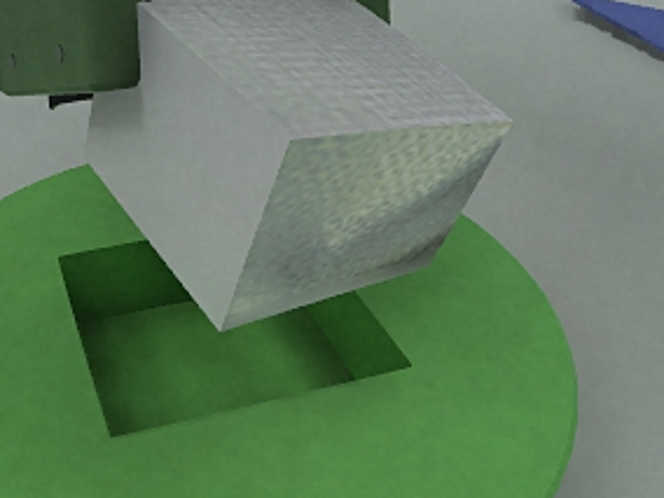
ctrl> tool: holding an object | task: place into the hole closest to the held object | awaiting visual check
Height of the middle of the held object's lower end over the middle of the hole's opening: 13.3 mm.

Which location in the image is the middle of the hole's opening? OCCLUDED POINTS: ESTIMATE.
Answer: (218, 305)

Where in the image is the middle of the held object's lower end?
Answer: (259, 209)

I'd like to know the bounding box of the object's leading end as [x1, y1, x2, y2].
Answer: [84, 127, 427, 335]

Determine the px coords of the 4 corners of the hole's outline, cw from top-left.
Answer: (58, 256), (302, 214), (411, 367), (98, 440)

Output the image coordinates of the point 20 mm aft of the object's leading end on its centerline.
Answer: (320, 51)

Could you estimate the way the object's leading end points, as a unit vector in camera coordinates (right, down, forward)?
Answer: [-0.30, 0.61, 0.74]

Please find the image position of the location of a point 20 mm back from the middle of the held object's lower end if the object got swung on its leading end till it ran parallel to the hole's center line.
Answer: (267, 35)

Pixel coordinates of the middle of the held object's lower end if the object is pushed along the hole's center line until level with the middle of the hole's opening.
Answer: (255, 302)

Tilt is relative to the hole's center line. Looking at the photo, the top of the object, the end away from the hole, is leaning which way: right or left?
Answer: right

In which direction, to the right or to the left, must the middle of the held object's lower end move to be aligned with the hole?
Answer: Left

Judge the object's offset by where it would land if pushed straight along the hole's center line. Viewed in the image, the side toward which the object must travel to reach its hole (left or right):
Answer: Left

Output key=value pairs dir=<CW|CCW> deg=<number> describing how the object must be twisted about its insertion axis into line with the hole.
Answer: dir=CW deg=16

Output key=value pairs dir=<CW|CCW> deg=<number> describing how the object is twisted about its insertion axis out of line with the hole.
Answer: dir=CCW deg=16

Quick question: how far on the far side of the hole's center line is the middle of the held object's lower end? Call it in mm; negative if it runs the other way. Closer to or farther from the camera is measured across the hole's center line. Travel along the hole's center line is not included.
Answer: 0.7

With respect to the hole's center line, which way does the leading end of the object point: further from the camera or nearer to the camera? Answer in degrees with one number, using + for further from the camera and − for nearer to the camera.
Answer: 6

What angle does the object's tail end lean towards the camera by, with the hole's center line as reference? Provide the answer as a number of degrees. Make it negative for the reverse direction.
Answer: 6

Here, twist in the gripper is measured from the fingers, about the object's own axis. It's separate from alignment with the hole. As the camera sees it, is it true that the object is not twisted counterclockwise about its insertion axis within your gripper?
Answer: Yes

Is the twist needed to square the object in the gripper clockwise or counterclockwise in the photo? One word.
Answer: counterclockwise

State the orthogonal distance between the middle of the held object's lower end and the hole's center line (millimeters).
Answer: 4.5 mm
